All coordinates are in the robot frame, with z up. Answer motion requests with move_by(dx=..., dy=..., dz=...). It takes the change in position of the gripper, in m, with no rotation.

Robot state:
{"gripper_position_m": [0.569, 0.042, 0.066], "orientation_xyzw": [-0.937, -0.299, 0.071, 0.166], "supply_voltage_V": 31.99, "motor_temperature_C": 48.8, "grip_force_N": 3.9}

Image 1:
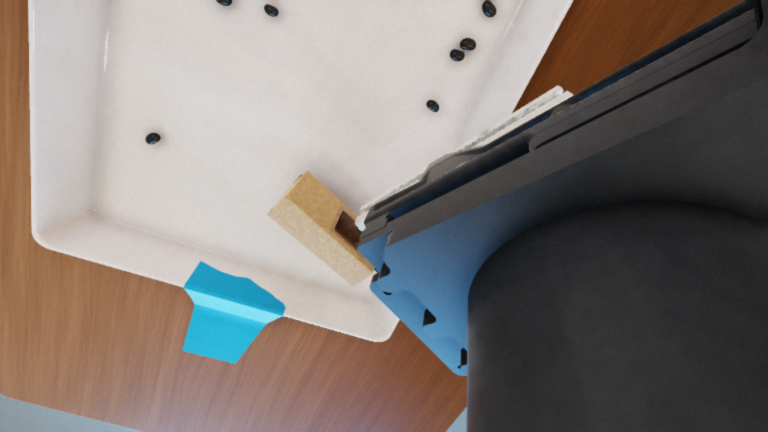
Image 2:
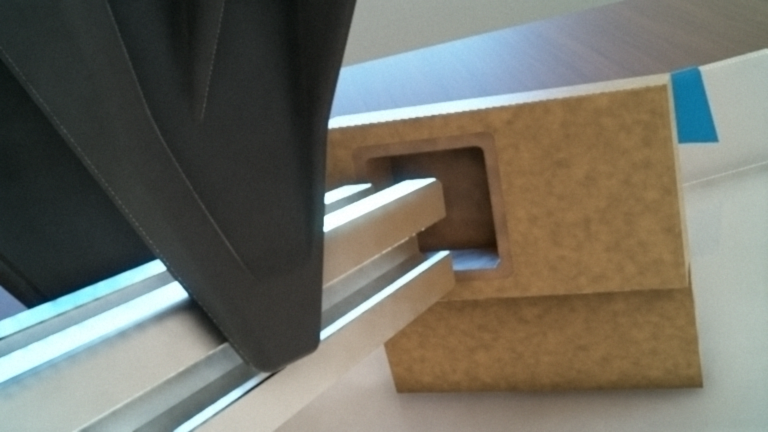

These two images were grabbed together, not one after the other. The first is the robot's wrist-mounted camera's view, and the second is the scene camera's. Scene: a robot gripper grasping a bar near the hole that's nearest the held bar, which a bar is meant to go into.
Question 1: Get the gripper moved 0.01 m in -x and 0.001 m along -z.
move_by(dx=-0.010, dy=0.000, dz=-0.001)
